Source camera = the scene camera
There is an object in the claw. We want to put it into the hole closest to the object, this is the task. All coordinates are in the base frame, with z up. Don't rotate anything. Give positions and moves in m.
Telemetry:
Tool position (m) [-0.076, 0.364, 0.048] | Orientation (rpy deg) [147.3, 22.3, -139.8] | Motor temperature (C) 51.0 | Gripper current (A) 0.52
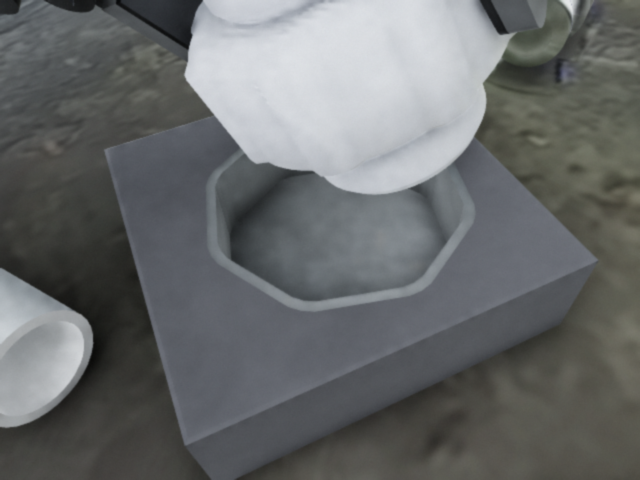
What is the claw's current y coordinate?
0.364
